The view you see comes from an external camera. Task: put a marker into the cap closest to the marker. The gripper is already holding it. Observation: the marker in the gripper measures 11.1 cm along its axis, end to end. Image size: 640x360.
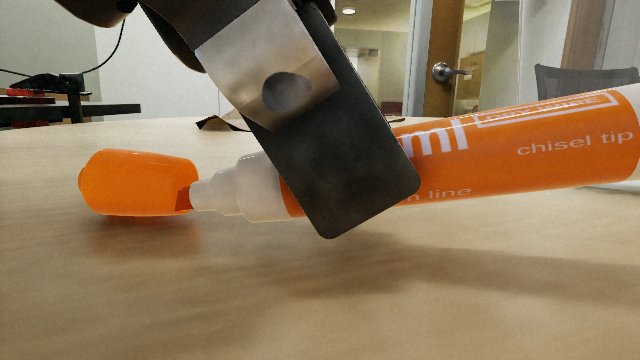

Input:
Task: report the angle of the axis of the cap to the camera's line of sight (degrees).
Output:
61°
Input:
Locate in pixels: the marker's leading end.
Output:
[176, 203]
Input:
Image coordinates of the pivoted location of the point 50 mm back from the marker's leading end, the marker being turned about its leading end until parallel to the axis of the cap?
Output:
[383, 218]
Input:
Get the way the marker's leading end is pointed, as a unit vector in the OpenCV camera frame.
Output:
[-0.97, 0.14, 0.19]
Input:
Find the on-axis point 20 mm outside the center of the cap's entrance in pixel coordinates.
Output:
[258, 191]
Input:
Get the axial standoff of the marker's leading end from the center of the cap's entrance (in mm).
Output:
1.7 mm
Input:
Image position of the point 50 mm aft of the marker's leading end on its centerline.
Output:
[381, 173]
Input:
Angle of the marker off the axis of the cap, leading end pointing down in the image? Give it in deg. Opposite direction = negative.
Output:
11
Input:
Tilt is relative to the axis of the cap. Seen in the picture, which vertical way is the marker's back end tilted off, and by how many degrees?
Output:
Up, 11°
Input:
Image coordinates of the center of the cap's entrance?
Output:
[186, 186]
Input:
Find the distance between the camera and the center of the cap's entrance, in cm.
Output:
10.1 cm
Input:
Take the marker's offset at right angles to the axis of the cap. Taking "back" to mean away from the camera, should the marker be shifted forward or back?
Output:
back
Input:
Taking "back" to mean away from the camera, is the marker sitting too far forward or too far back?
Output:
too far forward
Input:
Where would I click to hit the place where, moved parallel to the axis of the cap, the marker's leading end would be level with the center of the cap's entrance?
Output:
[170, 203]
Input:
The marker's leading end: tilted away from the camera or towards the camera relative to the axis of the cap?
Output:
away
